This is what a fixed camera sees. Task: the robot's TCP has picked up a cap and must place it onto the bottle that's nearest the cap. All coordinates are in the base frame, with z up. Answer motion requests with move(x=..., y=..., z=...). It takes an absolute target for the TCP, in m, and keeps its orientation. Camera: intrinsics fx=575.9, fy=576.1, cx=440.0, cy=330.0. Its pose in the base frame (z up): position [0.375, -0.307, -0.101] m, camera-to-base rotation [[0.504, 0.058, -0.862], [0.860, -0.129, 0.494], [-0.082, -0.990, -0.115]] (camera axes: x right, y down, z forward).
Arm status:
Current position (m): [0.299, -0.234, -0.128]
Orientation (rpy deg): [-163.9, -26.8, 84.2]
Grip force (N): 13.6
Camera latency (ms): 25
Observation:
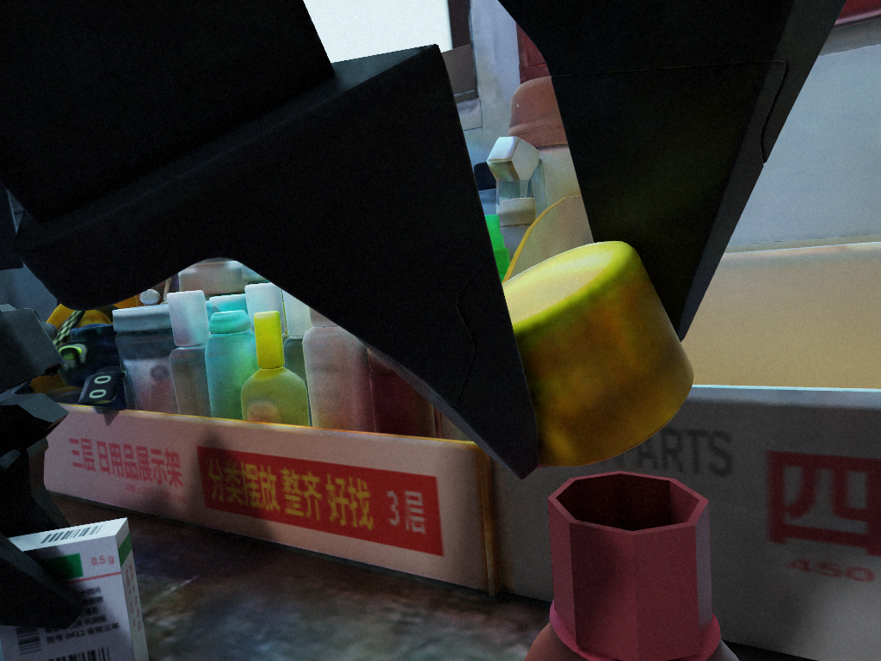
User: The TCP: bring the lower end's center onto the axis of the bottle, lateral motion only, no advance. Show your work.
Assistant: Now at [0.299, -0.234, -0.128]
Move by [0.000, 0.004, 0.000]
x: 0.299 + 0.000 = 0.299
y: -0.234 + 0.004 = -0.230
z: -0.128 + 0.000 = -0.128
Final answer: move(x=0.299, y=-0.230, z=-0.128)
